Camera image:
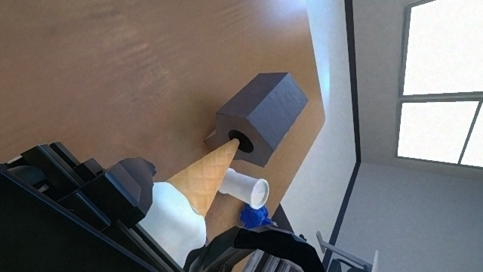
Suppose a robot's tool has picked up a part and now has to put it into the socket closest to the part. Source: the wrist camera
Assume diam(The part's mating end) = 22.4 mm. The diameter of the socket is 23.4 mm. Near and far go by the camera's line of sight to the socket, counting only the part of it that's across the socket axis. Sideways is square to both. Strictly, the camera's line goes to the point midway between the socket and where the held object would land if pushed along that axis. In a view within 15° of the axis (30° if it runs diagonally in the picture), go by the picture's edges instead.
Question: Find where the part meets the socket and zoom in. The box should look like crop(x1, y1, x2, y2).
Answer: crop(130, 80, 290, 240)
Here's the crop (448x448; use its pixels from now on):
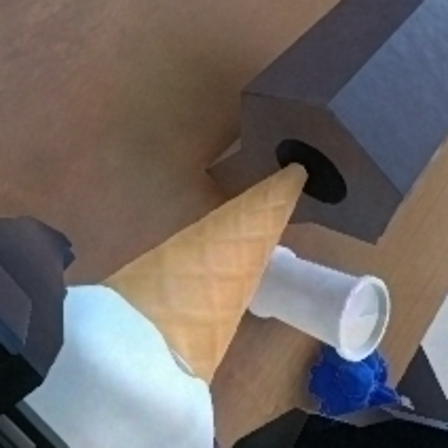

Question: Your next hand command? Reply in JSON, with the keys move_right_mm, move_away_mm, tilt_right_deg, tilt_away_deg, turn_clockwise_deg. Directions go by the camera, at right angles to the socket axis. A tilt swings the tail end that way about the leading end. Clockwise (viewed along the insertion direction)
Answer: {"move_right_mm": 2.4, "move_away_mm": 5.4, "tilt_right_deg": 0, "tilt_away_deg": 5, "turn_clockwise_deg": 0}

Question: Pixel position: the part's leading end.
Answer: [301, 168]

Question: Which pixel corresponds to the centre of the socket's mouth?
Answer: [310, 172]

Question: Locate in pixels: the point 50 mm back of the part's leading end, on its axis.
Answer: [158, 328]

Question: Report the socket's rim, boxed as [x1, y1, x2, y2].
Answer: [275, 138, 346, 204]

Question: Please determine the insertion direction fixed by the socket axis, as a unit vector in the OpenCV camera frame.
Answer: [0.57, -0.65, 0.51]

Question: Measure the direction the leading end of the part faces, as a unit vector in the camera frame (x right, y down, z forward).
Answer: [0.54, -0.61, 0.58]

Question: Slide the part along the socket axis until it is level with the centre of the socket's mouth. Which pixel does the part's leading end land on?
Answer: [309, 158]

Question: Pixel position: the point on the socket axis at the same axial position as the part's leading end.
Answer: [302, 182]
